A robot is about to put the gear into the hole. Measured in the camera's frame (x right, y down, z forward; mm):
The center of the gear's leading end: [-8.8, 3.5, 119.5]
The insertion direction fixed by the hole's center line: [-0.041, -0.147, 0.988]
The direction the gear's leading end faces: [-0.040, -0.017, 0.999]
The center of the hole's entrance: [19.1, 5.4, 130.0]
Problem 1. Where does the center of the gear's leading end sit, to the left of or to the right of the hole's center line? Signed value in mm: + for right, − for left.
-28.3
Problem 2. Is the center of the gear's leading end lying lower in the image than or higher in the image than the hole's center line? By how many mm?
3.5 mm higher
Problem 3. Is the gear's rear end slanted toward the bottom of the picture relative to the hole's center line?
no
